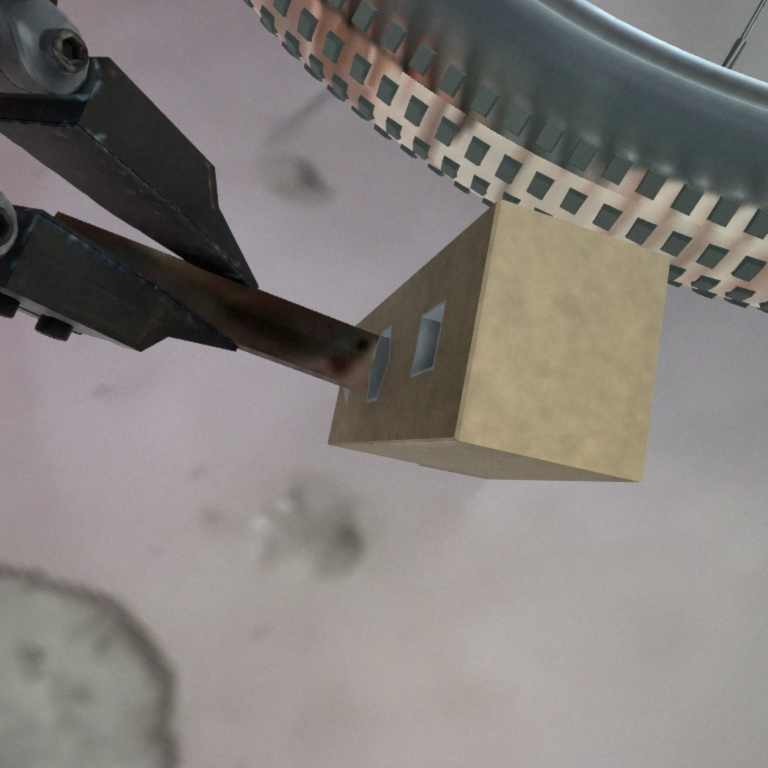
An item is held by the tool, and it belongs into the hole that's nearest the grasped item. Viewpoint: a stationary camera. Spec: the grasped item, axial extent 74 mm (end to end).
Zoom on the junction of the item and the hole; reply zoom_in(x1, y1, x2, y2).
zoom_in(170, 230, 460, 520)
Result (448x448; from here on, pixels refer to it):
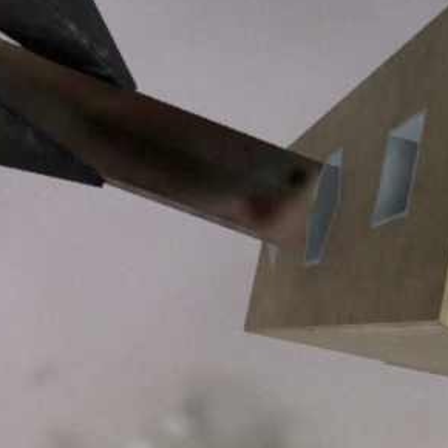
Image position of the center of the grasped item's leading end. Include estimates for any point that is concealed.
[306, 207]
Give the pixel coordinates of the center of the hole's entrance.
[322, 208]
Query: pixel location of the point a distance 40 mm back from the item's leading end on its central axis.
[50, 121]
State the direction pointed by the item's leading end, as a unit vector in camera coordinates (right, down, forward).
[0.93, 0.31, 0.19]
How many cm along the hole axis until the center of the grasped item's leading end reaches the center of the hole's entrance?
0.3 cm
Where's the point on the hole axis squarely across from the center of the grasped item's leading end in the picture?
[306, 204]
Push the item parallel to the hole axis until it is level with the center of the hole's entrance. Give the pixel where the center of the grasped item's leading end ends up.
[322, 211]
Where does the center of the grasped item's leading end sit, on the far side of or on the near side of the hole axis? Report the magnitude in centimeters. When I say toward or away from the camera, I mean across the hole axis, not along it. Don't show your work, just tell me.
0.0 cm
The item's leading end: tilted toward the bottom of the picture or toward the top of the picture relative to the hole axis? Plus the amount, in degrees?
Down, 4°
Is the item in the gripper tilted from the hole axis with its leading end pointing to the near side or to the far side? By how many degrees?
Near side, 3°
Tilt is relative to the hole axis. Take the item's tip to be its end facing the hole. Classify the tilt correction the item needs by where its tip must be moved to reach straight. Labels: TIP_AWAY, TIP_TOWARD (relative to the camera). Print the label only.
TIP_AWAY
